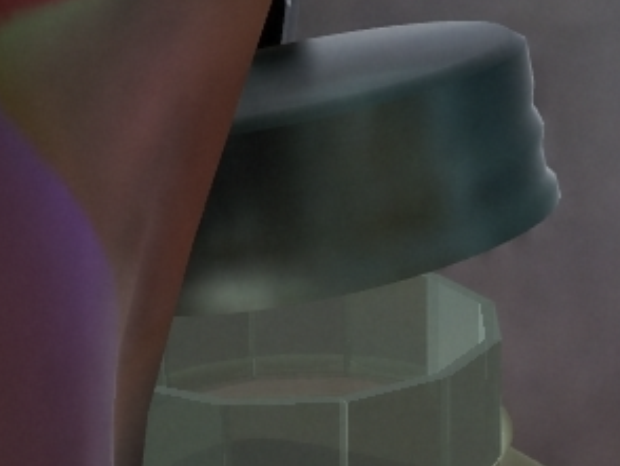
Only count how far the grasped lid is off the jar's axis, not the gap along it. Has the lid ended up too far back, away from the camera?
Yes

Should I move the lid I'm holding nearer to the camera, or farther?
I should move it nearer.

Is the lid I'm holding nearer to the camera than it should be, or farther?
It's farther than it should be.

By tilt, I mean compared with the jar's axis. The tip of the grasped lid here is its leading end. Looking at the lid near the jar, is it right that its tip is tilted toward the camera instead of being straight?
Yes

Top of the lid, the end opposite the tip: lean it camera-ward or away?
Camera-ward

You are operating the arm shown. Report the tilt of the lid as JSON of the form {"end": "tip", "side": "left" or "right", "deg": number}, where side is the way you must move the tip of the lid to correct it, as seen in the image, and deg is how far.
{"end": "tip", "side": "left", "deg": 11}

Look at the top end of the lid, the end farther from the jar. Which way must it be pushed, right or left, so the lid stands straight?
Right

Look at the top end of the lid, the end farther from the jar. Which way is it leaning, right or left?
Left

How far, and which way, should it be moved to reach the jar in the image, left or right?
3.4 mm left

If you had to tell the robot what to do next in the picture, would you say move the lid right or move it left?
I'd say move it left.
